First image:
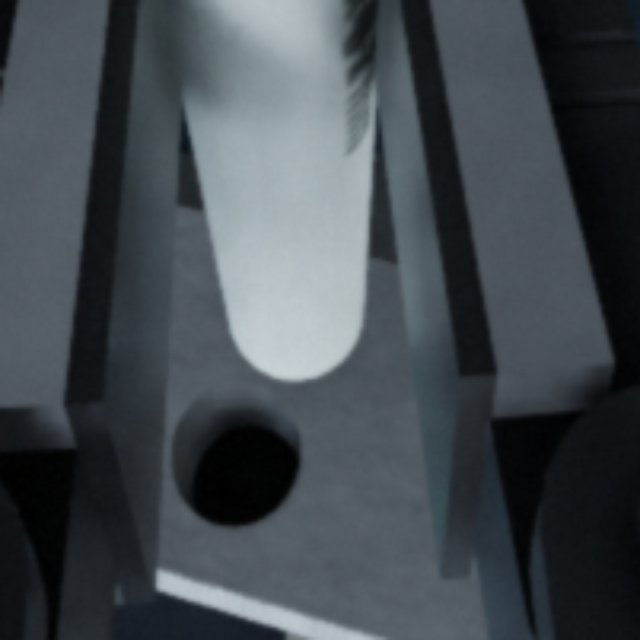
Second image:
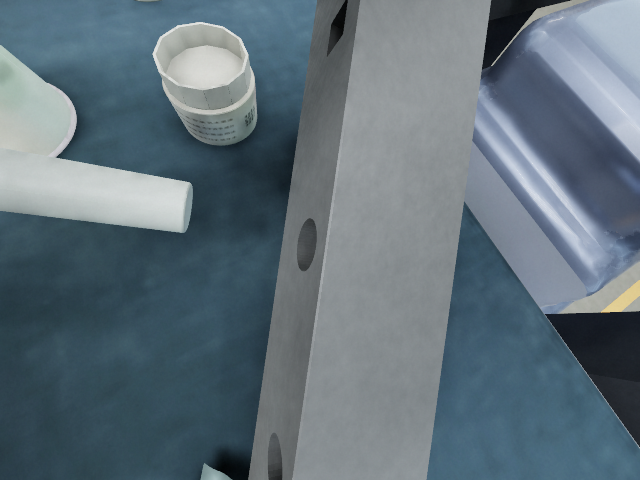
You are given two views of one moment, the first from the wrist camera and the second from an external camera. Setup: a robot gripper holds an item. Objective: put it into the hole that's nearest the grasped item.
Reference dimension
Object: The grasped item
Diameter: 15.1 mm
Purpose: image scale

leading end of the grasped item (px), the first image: [296, 309]
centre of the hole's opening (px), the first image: [235, 451]
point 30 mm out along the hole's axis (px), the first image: [219, 405]
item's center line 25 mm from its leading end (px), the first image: [290, 230]
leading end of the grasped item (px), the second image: [188, 208]
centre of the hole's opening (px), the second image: [305, 244]
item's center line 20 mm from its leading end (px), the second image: [107, 195]
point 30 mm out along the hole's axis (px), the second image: [201, 230]
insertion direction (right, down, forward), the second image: [0.91, 0.13, 0.40]
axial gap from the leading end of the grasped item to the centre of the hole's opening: 34.6 mm
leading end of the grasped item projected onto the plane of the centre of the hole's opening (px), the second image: [297, 226]
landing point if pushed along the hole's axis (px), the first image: [302, 377]
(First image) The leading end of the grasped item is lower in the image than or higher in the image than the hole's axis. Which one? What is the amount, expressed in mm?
8.9 mm higher
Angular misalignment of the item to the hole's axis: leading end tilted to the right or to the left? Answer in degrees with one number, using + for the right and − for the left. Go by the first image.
0
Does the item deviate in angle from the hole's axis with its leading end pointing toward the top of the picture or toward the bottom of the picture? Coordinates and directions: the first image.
down
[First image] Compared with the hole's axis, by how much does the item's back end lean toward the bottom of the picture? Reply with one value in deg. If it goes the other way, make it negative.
-3
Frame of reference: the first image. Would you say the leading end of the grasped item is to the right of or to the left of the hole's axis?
right
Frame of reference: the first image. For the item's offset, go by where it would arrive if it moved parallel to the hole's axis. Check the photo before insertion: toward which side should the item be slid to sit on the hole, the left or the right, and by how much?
The left, 8.5 mm
